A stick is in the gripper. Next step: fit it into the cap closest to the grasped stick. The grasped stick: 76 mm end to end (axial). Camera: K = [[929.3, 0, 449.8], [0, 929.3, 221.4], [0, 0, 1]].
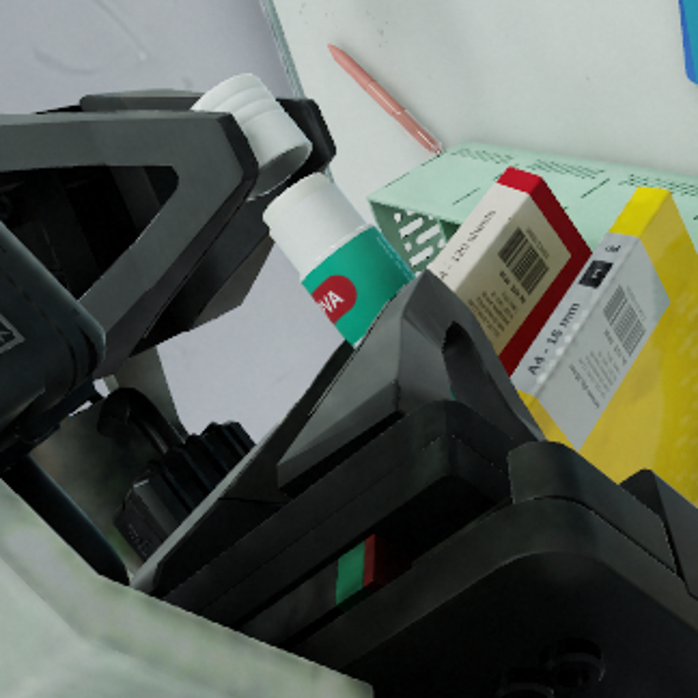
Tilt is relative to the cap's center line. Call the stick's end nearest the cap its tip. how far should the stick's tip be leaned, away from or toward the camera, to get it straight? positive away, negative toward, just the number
+4°
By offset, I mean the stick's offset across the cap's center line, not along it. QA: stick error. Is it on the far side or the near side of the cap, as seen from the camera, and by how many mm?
Near side, 4.8 mm
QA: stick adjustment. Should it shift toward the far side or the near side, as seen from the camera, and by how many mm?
Far side, 4.8 mm
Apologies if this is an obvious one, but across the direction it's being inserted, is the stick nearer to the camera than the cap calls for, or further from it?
nearer
